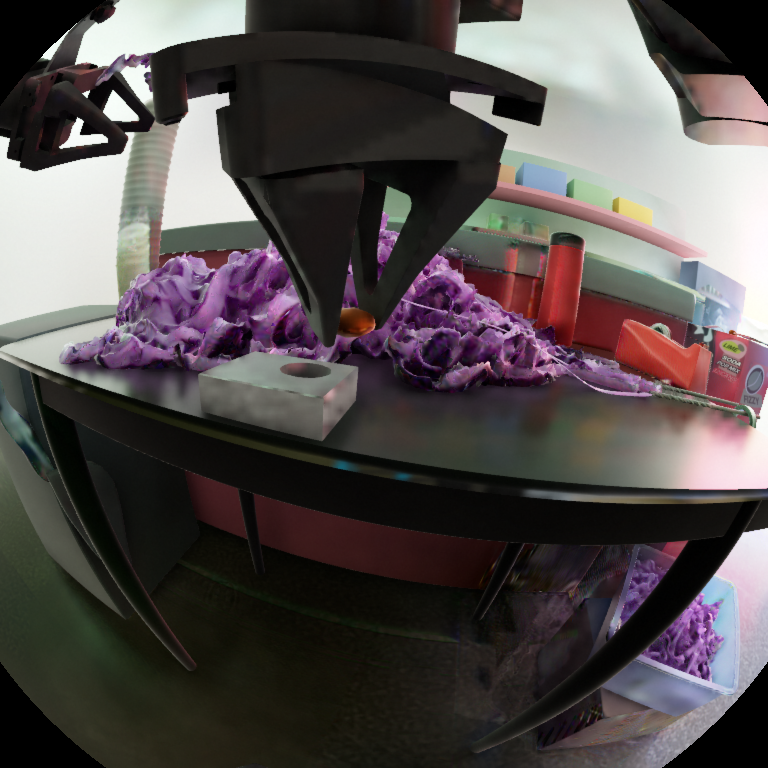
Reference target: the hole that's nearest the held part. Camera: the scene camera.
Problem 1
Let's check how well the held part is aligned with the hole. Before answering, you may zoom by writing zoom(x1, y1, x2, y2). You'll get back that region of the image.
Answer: zoom(230, 240, 450, 460)
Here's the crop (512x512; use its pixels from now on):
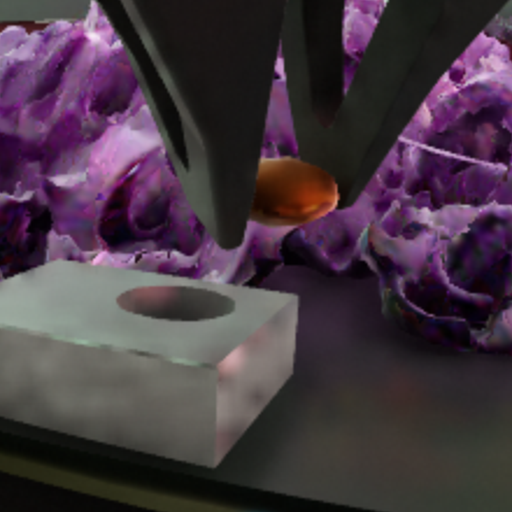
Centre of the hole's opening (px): (175, 301)
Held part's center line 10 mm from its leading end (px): (276, 170)
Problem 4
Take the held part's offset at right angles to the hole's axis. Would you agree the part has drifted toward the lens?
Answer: Yes
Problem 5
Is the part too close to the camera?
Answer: Yes.
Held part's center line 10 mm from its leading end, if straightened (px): (277, 170)
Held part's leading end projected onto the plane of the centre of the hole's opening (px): (265, 318)
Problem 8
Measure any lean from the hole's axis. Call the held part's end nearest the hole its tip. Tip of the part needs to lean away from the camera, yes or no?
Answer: No
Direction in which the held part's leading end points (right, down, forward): [-0.09, 0.93, 0.35]
